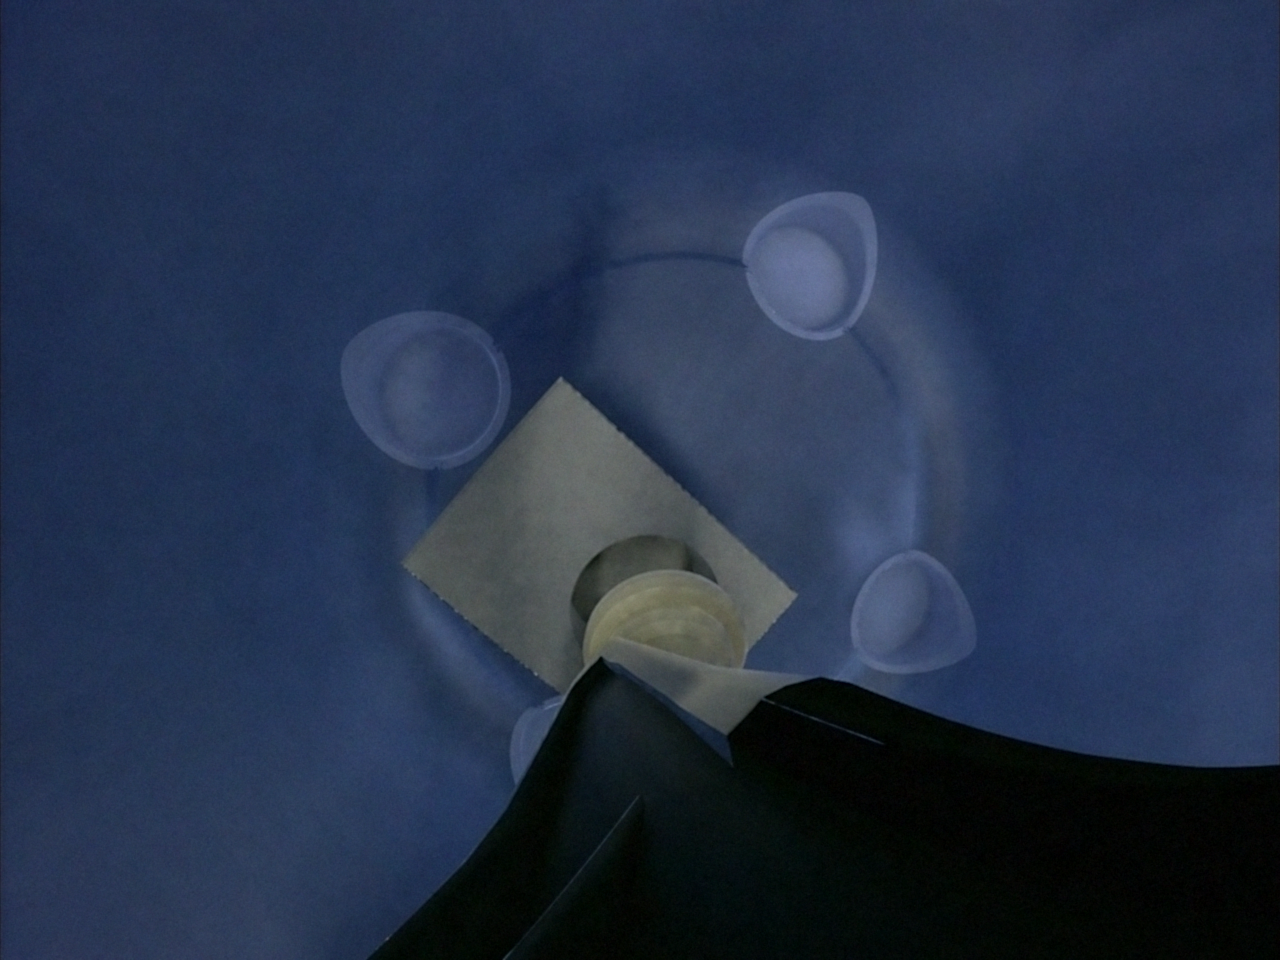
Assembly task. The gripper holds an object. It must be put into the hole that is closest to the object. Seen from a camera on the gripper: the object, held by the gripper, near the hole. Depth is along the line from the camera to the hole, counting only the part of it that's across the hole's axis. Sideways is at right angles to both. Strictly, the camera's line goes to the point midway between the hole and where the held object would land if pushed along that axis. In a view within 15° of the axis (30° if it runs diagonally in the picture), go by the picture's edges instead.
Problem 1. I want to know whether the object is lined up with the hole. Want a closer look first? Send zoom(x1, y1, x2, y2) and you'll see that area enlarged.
zoom(560, 490, 890, 820)
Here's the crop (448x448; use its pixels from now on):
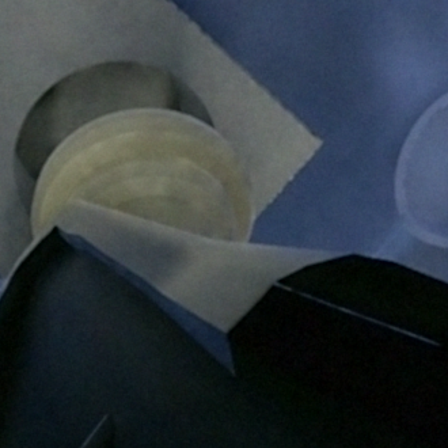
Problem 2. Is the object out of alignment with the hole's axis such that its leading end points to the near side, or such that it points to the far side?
Near side
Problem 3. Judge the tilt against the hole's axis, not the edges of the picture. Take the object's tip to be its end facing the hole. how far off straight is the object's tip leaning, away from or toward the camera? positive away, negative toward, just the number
-5°
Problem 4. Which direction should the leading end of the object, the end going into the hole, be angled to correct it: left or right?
left
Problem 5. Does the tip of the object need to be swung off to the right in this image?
No.
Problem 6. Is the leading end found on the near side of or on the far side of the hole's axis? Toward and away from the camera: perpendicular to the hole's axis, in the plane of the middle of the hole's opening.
Near side
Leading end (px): (142, 205)
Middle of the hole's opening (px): (117, 162)
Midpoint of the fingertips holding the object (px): (187, 240)
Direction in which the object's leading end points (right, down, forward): [-0.05, -0.22, 0.97]
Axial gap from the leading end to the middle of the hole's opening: 22 mm
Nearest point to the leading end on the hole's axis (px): (146, 217)
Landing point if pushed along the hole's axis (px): (113, 152)
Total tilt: 10°
